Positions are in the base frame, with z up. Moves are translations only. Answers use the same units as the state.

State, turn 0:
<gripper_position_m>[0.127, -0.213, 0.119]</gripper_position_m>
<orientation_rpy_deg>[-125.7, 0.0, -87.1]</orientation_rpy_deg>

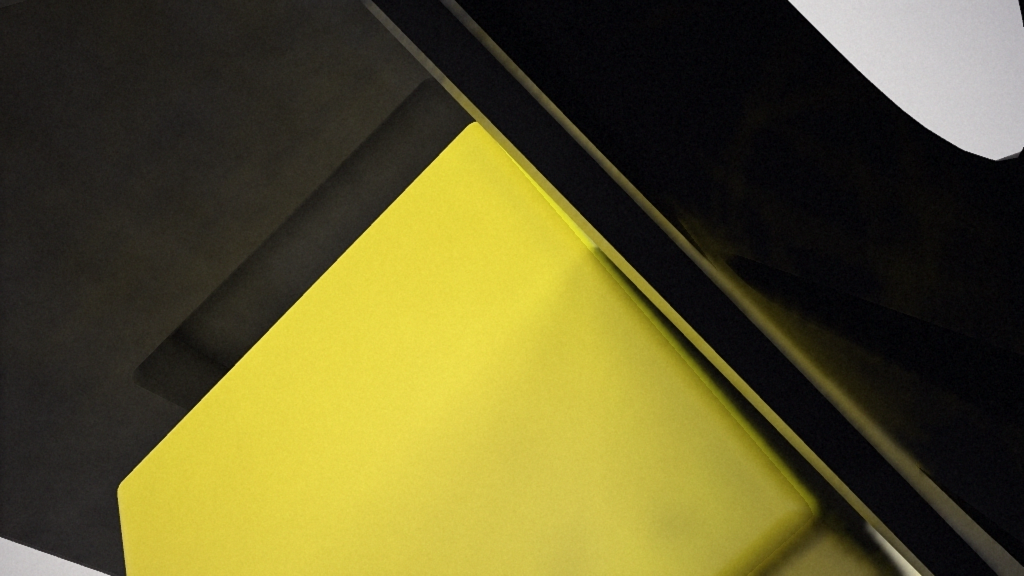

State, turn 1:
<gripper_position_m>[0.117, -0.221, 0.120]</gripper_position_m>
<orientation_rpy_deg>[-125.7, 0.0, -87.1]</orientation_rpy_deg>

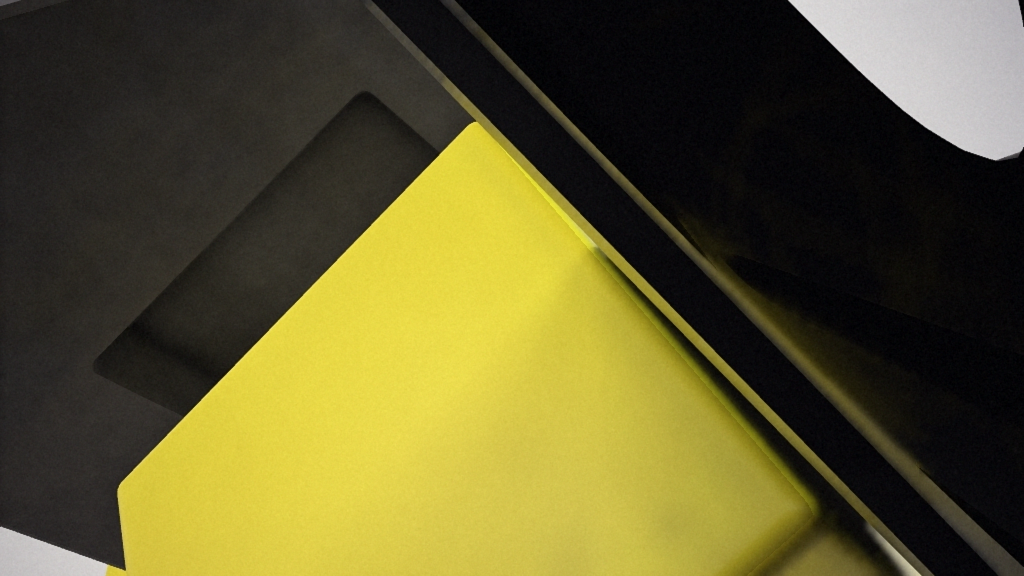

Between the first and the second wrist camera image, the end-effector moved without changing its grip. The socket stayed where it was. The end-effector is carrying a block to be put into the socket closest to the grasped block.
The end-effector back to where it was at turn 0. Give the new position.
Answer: [0.127, -0.213, 0.119]
